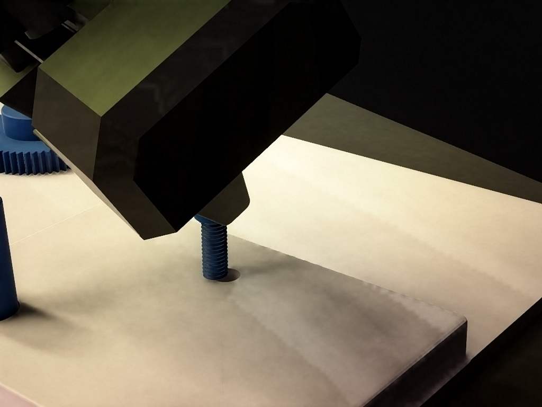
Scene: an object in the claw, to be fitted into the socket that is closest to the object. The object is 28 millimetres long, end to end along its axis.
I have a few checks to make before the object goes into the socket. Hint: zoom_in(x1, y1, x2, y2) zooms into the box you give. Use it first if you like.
zoom_in(160, 210, 260, 310)
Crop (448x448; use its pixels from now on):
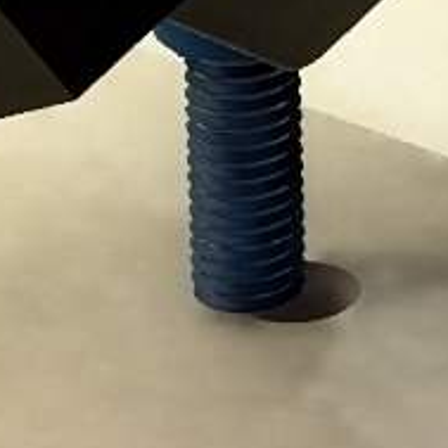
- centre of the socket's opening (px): (296, 290)
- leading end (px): (248, 286)
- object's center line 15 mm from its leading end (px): (243, 95)
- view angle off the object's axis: 62°
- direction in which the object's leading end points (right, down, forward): [0.00, 0.91, 0.40]
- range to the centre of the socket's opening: 33.7 cm
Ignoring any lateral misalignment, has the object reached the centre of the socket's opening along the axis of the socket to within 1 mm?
yes
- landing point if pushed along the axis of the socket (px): (249, 295)
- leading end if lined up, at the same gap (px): (296, 281)
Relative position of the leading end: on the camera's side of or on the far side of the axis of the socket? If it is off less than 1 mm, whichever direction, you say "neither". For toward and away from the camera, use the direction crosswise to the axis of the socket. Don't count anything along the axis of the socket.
neither
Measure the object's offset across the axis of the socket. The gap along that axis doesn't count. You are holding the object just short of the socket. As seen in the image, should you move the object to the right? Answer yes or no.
Yes
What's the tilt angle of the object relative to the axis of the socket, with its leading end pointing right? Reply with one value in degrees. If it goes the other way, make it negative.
-2
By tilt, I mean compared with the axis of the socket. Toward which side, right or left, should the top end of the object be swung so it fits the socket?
left
